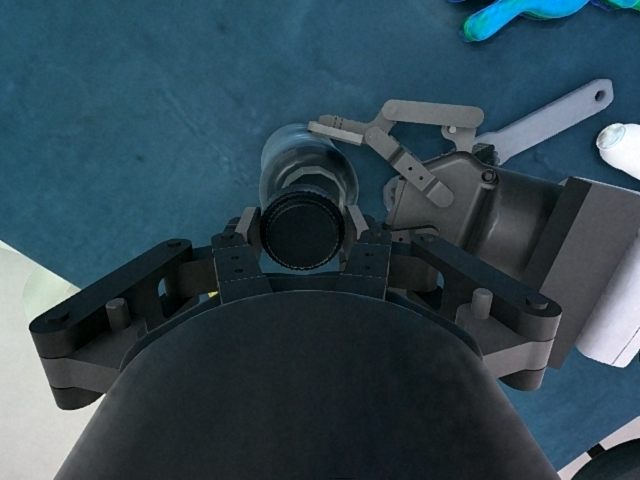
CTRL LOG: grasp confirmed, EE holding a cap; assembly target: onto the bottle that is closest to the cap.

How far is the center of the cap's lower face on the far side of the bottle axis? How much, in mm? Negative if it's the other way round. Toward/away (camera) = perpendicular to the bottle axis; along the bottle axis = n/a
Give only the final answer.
+5.5
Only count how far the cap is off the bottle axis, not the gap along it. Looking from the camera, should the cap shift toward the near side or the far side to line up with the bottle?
Near side
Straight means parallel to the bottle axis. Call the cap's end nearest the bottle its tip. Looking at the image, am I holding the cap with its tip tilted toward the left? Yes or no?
No
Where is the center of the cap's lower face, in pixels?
(302, 222)
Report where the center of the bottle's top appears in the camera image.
(313, 203)
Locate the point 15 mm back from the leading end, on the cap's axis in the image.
(302, 233)
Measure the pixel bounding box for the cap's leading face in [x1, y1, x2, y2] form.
[261, 182, 342, 259]
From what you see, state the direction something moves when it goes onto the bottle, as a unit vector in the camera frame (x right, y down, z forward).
[-0.11, -0.38, 0.92]
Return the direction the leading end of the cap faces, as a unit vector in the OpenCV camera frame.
[-0.04, -0.38, 0.92]
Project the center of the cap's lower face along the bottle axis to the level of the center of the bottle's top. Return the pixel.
(301, 216)
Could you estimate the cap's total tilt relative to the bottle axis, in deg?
4
